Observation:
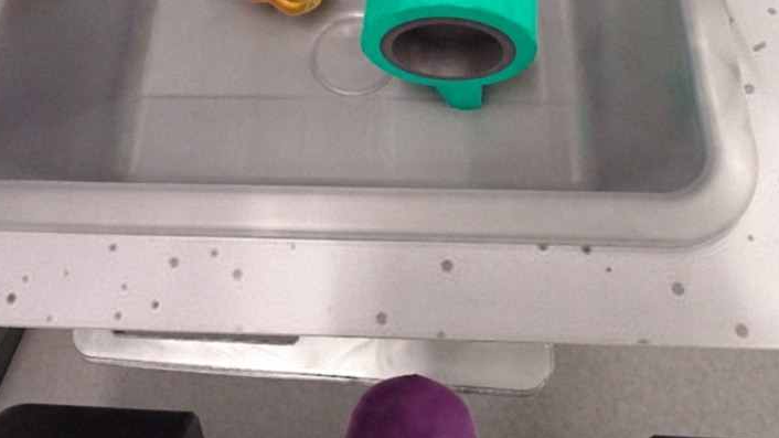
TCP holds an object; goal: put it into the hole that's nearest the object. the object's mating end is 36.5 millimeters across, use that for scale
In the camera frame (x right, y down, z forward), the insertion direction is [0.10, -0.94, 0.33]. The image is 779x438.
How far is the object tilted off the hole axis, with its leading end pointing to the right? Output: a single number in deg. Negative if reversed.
-1
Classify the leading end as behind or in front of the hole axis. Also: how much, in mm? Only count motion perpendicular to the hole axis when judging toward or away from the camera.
0.7 mm in front
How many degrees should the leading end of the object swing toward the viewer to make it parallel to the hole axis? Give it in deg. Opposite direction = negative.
0
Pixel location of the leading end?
[416, 373]
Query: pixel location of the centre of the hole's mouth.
[446, 52]
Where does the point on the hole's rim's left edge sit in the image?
[391, 49]
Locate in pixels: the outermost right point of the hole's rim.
[503, 56]
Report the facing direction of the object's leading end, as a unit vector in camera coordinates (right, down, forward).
[0.09, -0.94, 0.32]
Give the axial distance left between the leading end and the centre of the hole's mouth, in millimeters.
102.2
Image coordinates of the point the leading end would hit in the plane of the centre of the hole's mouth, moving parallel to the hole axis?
[440, 51]
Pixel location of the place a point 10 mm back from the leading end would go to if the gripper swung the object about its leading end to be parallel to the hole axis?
[413, 413]
